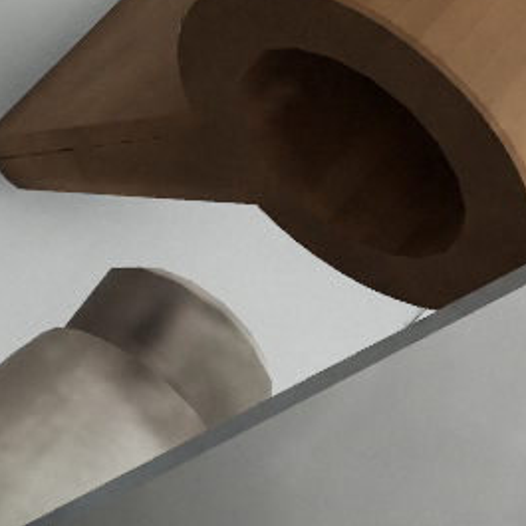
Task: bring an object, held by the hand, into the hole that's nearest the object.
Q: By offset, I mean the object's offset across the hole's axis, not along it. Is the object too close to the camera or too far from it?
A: Too far

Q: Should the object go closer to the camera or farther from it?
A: Closer

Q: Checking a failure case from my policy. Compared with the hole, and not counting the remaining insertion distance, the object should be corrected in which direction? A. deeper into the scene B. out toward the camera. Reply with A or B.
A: B

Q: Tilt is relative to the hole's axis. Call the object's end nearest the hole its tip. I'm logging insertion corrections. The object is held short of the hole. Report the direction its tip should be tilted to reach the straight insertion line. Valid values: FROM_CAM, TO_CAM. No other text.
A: TO_CAM

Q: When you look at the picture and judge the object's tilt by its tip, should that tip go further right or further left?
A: The tip should go further right.

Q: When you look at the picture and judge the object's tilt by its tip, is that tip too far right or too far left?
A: The tip is too far left.

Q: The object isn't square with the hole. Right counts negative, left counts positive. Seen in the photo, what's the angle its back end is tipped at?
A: -2°
